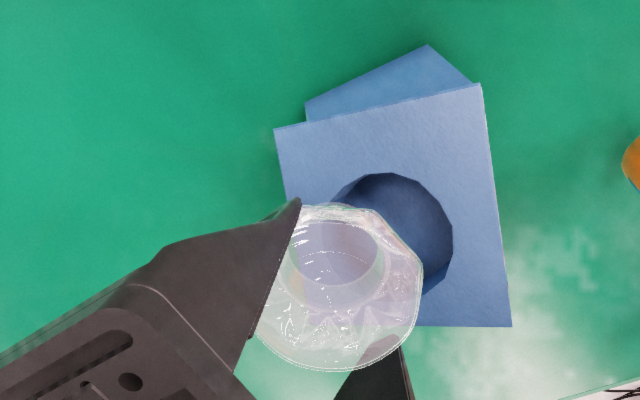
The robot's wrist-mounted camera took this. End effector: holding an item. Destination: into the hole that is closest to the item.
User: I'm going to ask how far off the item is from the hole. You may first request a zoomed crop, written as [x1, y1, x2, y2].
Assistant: [180, 90, 490, 400]
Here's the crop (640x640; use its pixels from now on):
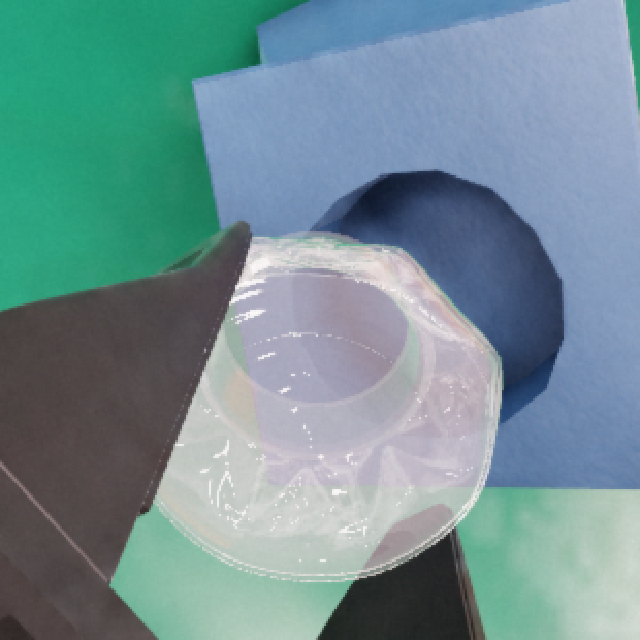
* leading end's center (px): [315, 322]
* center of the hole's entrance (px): [419, 308]
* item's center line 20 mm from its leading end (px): [312, 371]
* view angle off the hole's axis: 21 deg
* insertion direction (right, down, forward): [0.39, -0.17, 0.90]
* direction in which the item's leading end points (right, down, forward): [0.05, -0.35, 0.94]
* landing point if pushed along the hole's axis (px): [328, 312]
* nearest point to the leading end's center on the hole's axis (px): [409, 320]
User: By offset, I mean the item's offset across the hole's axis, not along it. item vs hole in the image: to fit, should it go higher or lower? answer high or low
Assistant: high
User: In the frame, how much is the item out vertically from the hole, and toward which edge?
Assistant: 3.1 mm, toward the bottom edge
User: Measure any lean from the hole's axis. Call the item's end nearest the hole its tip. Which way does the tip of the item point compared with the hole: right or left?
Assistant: Left
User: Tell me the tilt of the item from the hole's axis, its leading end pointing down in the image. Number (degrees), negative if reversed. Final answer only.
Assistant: -10
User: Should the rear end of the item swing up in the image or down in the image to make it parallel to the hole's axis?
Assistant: up
